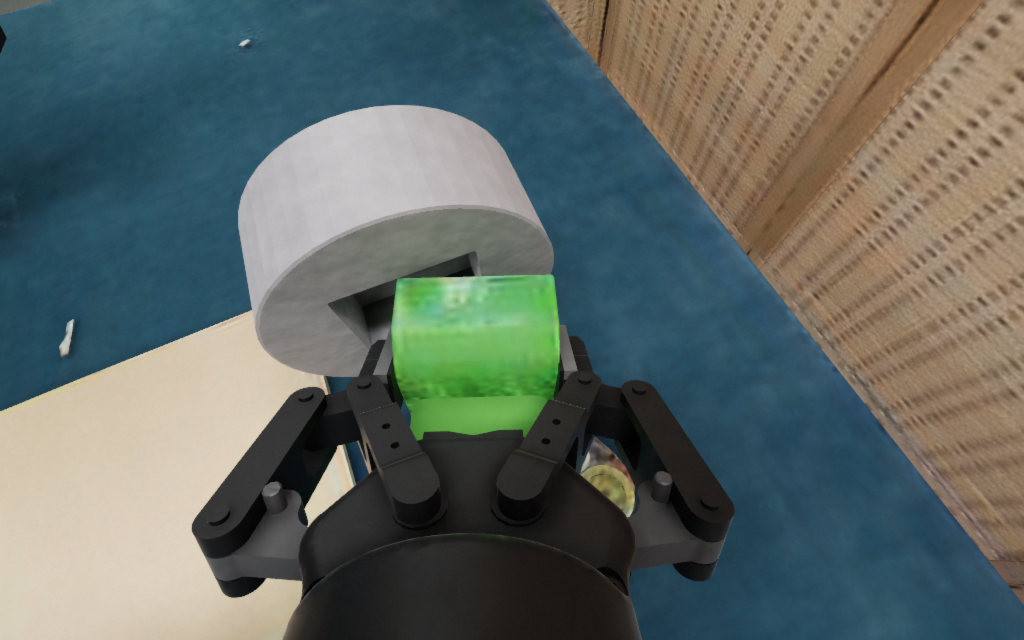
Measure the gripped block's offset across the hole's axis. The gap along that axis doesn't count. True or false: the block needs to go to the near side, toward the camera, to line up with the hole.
False
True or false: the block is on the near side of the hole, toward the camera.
True
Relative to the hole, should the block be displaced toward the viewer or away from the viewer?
Away from the viewer
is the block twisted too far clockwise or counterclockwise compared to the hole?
clockwise
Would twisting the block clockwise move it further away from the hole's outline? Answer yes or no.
Yes
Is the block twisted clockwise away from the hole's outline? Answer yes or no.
Yes
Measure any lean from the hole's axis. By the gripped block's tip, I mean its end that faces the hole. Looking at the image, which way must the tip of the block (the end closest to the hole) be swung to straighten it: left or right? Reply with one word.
left
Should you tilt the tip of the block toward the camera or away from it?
toward
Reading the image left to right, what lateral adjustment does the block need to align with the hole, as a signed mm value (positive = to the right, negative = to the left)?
-24.0 mm
